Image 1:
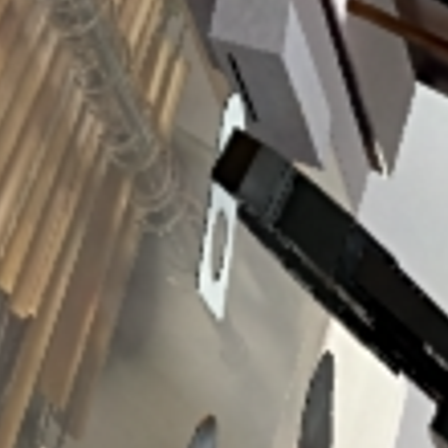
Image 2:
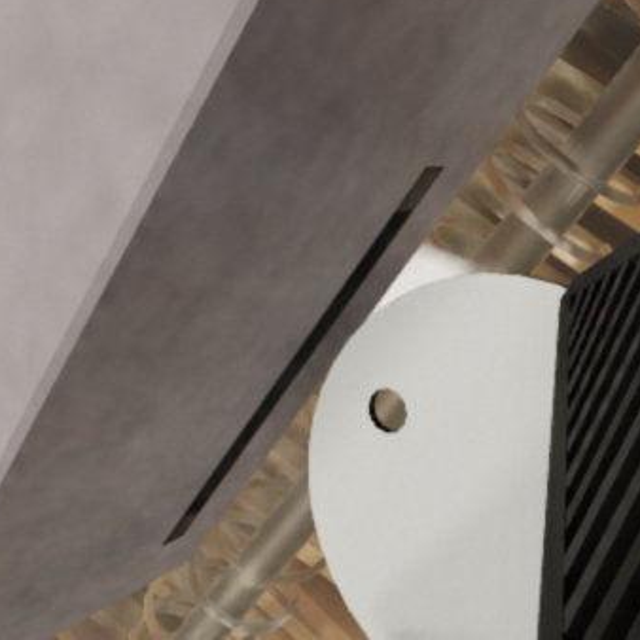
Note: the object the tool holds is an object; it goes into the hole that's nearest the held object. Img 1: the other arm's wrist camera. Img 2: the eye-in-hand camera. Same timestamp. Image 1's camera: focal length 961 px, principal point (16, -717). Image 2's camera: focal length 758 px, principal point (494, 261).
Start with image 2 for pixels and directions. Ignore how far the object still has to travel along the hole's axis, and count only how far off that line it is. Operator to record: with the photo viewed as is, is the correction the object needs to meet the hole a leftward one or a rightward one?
Leftward
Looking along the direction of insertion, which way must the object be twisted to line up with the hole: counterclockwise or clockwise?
counterclockwise
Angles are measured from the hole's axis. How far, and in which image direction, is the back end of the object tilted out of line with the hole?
6° to the right
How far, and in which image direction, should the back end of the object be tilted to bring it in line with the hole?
6° to the left
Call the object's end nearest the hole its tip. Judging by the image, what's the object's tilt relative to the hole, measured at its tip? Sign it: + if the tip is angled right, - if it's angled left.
-6°
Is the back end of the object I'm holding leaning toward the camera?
Yes.
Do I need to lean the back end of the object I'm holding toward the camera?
No.
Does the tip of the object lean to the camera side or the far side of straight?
It leans to the far side, by 4°.
